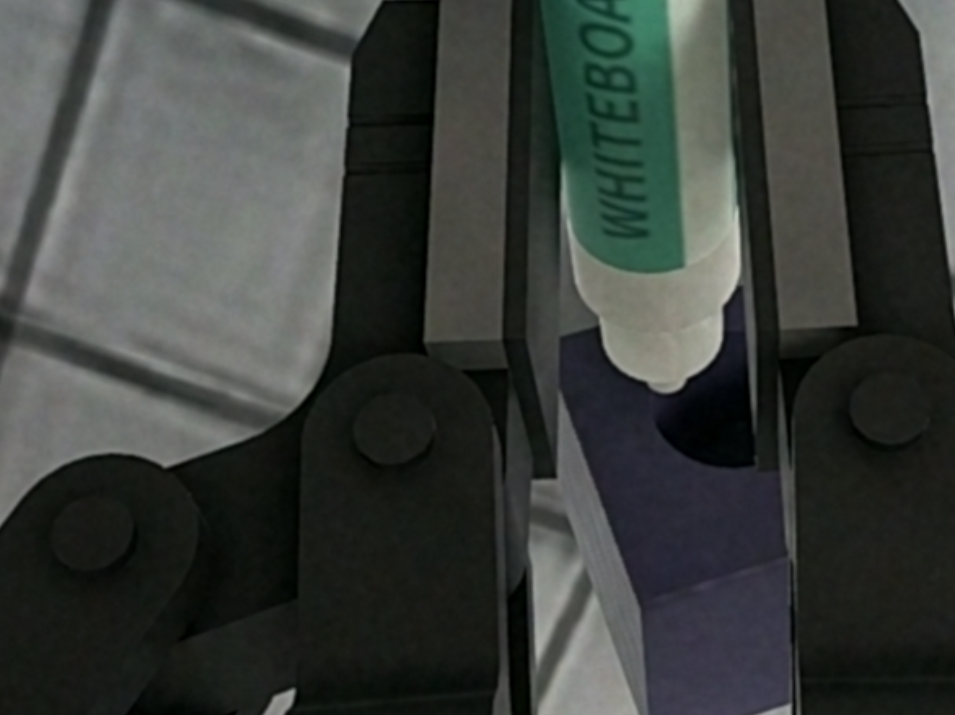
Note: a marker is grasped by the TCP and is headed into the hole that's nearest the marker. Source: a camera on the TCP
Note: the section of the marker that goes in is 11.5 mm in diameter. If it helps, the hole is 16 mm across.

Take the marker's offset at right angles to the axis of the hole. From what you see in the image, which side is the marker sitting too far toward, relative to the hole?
The left
